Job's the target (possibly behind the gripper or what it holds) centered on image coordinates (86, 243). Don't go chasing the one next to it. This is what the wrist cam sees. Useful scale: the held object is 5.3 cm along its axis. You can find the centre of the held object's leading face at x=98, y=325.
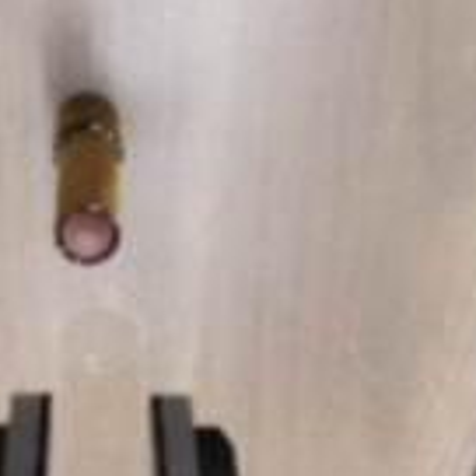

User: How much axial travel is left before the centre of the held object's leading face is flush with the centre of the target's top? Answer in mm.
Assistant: 31.3 mm
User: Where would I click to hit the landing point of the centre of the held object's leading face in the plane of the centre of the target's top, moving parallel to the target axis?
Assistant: x=97, y=243
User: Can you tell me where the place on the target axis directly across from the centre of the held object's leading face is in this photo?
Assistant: x=86, y=326
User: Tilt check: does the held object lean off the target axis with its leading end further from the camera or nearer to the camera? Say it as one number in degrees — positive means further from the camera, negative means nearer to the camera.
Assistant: -6
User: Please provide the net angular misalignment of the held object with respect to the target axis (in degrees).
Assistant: 6°
